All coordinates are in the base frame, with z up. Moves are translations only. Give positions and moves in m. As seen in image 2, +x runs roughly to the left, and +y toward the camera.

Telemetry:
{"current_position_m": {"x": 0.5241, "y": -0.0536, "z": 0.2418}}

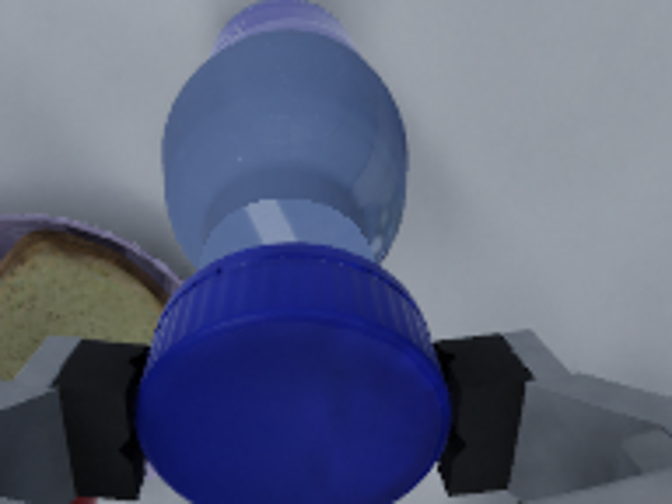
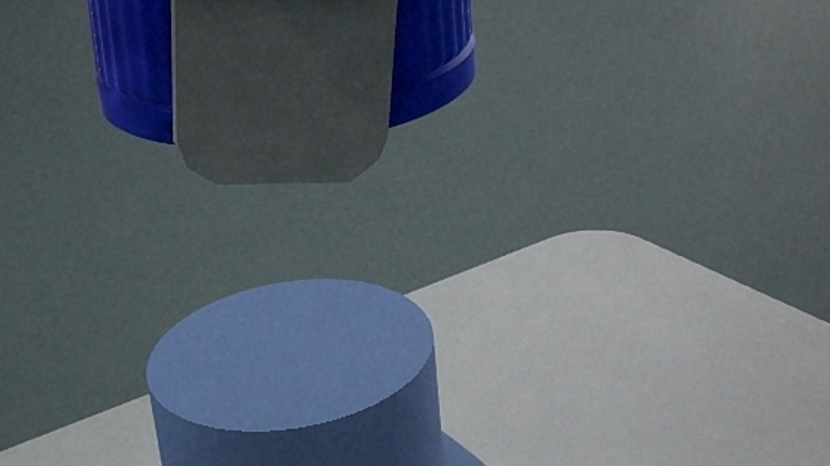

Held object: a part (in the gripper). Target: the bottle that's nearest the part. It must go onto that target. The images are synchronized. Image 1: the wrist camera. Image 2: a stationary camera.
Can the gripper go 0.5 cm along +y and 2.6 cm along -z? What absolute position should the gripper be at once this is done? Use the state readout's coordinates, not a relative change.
{"x": 0.5241, "y": -0.0486, "z": 0.2158}
